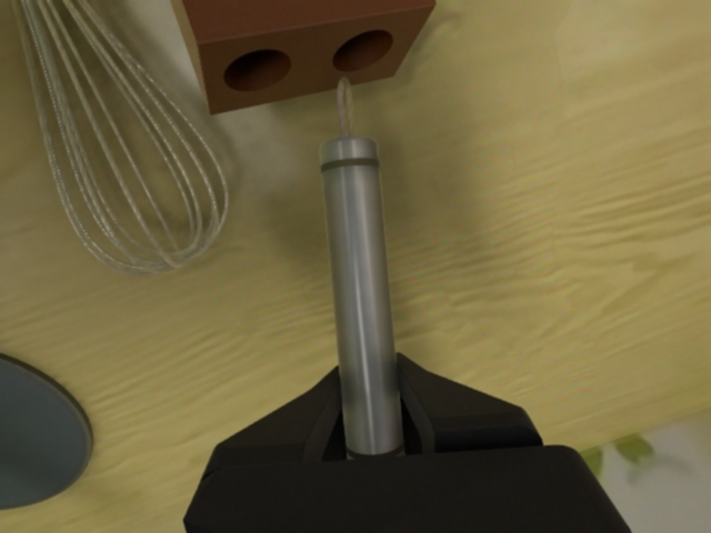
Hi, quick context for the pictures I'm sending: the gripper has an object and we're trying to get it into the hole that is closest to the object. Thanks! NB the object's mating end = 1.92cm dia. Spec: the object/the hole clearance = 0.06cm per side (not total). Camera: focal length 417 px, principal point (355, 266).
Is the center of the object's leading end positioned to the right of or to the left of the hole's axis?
Left
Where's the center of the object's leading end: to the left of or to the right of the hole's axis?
Left
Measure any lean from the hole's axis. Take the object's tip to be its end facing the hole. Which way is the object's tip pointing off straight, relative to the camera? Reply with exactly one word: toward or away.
toward
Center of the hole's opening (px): (362, 52)
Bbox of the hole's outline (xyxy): [332, 29, 393, 71]
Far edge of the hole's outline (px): (367, 66)
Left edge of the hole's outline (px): (333, 65)
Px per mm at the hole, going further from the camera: 1.6
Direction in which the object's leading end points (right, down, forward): [-0.09, -1.00, -0.04]
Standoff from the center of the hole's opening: 5 mm
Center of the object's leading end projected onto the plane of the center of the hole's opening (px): (337, 64)
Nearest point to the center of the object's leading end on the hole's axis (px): (367, 66)
